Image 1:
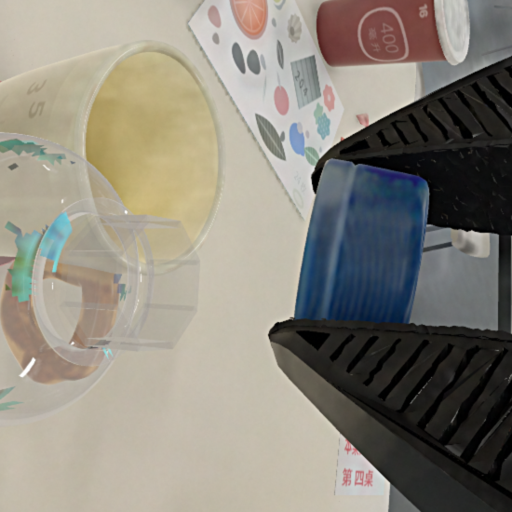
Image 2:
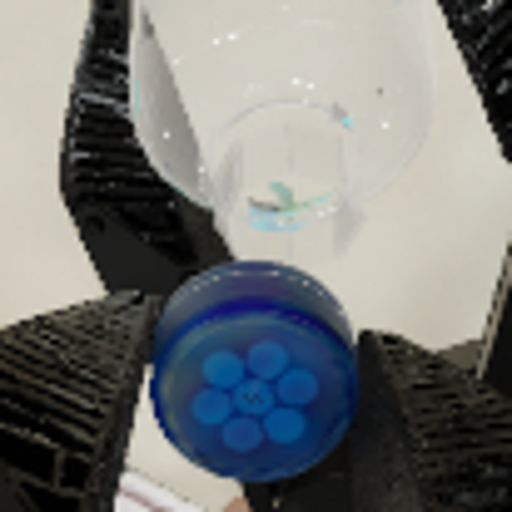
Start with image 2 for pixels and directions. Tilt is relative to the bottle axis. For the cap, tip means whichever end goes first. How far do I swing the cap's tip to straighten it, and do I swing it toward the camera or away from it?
25°, toward the camera

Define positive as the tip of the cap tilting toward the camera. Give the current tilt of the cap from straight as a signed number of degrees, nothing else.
-25

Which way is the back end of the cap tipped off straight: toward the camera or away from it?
The back end is tipped toward the camera.

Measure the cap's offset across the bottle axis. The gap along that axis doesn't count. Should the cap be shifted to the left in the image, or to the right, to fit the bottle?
It should be shifted to the right.
